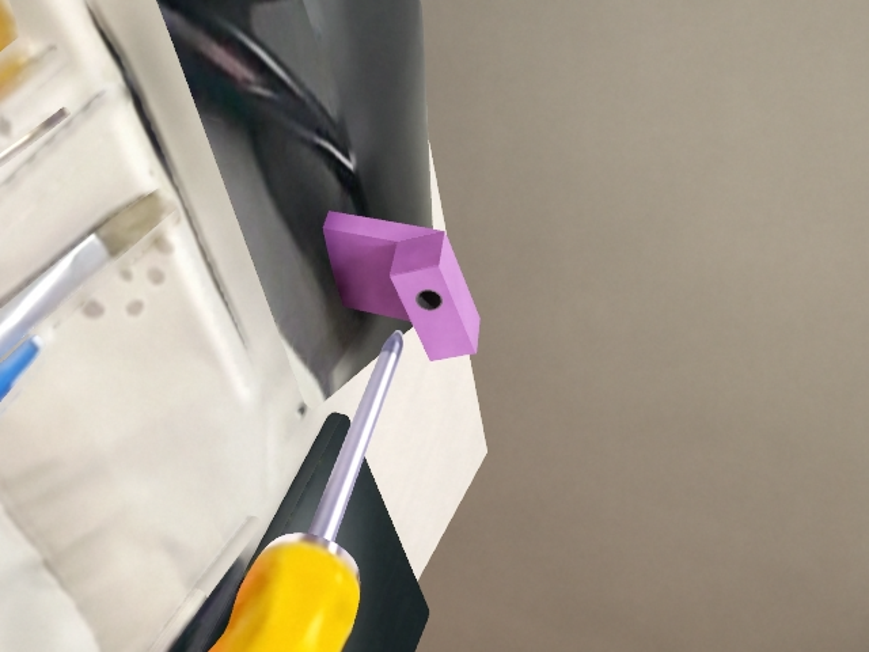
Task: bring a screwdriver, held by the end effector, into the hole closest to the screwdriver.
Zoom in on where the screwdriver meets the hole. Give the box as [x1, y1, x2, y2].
[340, 270, 500, 430]
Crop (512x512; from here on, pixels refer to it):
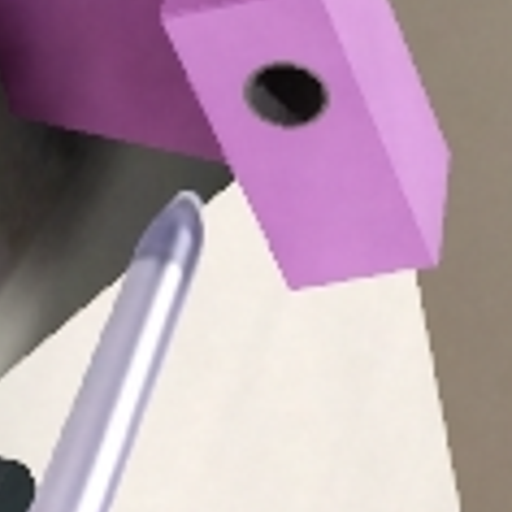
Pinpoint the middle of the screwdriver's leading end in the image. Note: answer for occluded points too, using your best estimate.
(189, 201)
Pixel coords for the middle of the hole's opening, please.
(286, 95)
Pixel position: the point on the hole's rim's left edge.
(248, 88)
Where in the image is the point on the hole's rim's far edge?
(280, 123)
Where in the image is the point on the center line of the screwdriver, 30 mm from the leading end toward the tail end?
(106, 415)
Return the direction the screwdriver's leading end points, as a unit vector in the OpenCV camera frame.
[0.17, -0.52, 0.83]
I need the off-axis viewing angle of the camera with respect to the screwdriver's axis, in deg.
35°
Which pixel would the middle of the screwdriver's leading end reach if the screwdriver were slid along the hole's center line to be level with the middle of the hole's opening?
(209, 103)
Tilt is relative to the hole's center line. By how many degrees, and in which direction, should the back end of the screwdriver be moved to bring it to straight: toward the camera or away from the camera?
9°, away from the camera
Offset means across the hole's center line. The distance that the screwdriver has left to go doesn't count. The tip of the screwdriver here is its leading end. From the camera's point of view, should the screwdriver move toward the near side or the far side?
Toward the near side.
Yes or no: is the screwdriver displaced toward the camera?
No
